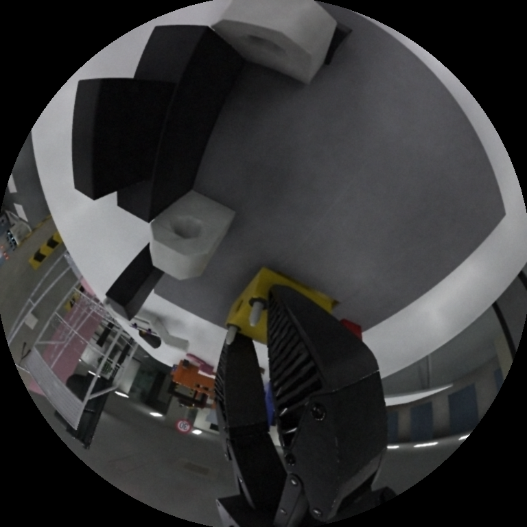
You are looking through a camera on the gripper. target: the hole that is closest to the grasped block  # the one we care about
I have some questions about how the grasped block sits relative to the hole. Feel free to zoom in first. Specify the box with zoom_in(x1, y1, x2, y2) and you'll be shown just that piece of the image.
zoom_in(160, 120, 380, 340)
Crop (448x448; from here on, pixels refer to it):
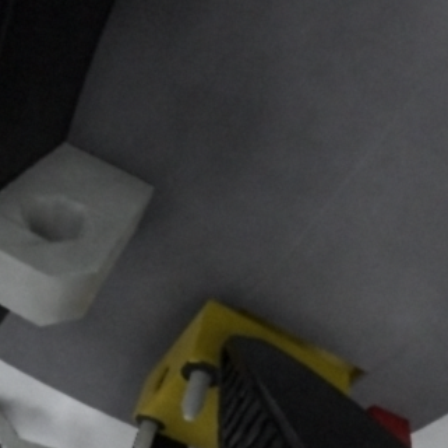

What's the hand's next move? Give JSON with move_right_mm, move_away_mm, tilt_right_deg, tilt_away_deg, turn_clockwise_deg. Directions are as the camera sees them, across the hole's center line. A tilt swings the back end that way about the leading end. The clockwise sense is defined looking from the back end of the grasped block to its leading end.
{"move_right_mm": 8.1, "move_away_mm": 9.6, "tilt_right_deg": 1, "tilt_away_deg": -1, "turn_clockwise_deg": -1}

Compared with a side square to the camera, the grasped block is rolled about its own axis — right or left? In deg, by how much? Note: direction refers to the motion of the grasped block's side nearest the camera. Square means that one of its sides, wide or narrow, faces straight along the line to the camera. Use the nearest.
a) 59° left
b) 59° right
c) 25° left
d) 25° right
d
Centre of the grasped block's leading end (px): (241, 373)
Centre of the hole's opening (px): (266, 381)
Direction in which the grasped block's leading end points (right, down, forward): [0.21, -0.67, 0.71]

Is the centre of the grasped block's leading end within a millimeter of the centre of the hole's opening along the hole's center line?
No
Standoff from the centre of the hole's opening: 5.2 mm
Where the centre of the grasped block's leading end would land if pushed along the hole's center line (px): (243, 360)
